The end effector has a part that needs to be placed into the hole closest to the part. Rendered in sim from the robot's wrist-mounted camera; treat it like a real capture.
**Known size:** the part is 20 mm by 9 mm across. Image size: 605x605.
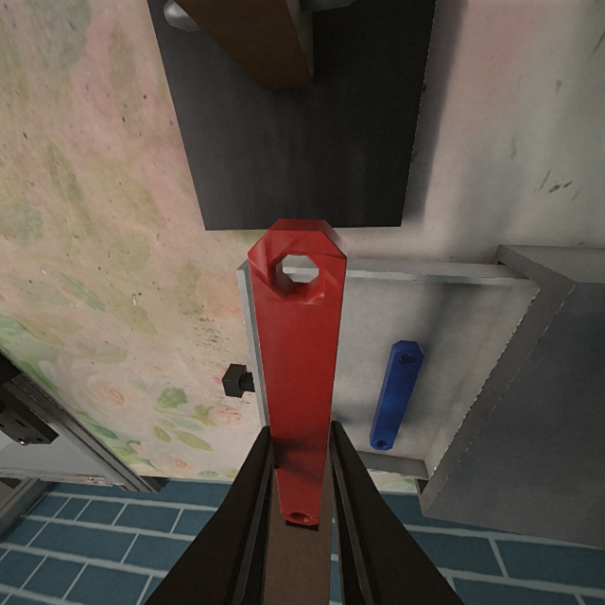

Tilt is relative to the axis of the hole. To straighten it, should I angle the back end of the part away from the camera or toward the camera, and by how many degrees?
Away from the camera, 1.5 degrees
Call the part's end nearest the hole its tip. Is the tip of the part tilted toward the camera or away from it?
away
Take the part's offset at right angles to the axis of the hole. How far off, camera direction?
6.4 mm too close to the camera.
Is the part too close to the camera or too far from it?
Too close
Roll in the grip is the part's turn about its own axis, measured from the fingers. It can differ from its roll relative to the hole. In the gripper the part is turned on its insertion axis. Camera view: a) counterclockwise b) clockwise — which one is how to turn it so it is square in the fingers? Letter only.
a
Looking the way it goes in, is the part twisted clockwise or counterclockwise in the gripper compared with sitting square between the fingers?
It's twisted clockwise in the gripper.
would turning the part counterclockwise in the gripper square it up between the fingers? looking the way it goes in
yes
